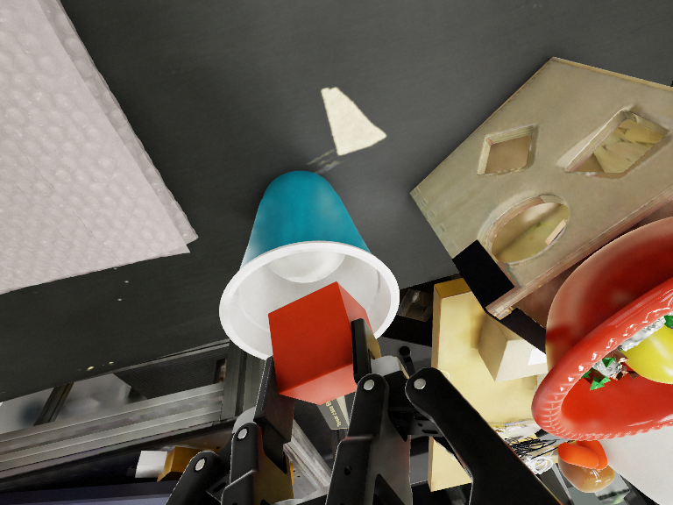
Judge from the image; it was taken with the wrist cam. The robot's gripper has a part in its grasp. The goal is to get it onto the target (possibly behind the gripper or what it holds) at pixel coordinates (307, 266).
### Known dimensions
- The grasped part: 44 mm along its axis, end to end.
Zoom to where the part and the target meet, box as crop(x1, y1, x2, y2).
crop(200, 180, 410, 390)
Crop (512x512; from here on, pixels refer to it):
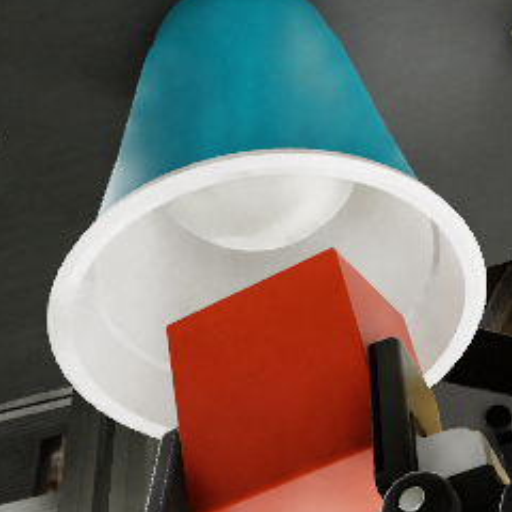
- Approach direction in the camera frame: [-0.15, -0.63, 0.77]
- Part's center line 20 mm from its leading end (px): x=309, y=396
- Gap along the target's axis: 35.4 mm

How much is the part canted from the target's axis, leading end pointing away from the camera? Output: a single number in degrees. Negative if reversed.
-12

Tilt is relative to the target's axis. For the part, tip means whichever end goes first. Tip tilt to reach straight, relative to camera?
12° away from the camera.

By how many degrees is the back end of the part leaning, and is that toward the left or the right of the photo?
5°, toward the right.

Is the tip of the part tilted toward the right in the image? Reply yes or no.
no

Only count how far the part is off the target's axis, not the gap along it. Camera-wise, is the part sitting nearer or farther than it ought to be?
farther

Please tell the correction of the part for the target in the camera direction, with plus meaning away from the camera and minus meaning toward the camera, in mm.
-4.5 mm
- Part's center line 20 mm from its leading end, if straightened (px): x=300, y=387

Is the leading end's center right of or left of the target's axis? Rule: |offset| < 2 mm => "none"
Right

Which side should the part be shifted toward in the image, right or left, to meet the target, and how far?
Left, 4.1 mm
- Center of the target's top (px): x=261, y=211
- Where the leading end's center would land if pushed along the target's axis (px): x=278, y=222
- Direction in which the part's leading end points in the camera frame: [-0.24, -0.76, 0.60]
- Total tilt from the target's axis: 13 degrees
